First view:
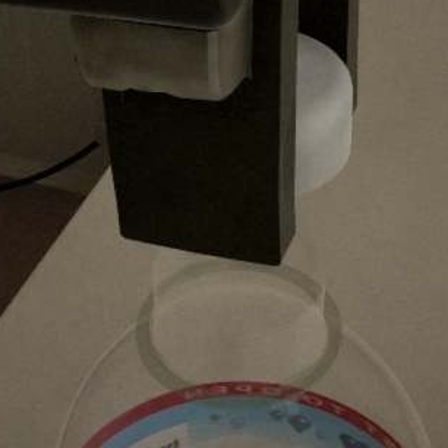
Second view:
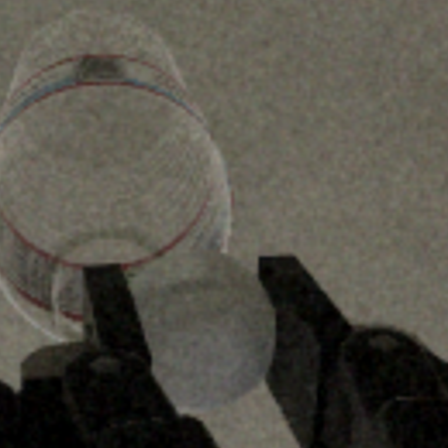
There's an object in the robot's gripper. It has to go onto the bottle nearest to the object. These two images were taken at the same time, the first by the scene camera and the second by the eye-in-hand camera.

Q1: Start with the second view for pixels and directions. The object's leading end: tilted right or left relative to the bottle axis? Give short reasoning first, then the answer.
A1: Leading end at (191, 318)
10 mm back along its center line: (202, 345)
If it were straight, that would be at (198, 346)
The difference has a component of 4.6 px right
At about 5.76 px/mm, that's 4.6 / 5.76 = 0.8 mm
Its rear end leans asin(0.8 / 10) = 5° that way, so its leading end points left
=> Left
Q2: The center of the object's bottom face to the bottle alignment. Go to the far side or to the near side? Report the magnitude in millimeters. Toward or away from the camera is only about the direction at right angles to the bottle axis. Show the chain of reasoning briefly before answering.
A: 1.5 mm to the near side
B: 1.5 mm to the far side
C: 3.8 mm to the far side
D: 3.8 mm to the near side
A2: The second view: leading end at (191, 318), bottle at (111, 315)
The first view: leading end at (244, 144), bottle at (238, 271)
Let g be the gap along the axis, d the offset away from the second view's camera, and s the offset to the right in the second view
s ≈ 14.7 mm
In the second view it looks 1.8 mm out along the axis: 0.47 g + 0.88 d - 0.08 s = 1.8
In the first view it looks 16.9 mm out along the axis: 0.73 g - 0.11 d + 0.68 s = 16.9
Solving: g = 9.2 mm, d = -1.5 mm
=> B
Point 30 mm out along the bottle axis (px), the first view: (239, 79)
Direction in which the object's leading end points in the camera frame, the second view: [-0.02, -0.41, 0.91]
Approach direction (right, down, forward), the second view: [0.06, -0.42, 0.90]
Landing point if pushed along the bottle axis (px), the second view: (186, 295)
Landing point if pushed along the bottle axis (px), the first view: (243, 197)
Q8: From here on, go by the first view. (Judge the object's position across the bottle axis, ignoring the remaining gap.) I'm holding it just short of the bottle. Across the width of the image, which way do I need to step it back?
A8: To the left.
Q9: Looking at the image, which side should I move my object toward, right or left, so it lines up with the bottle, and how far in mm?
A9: Left, 0.6 mm
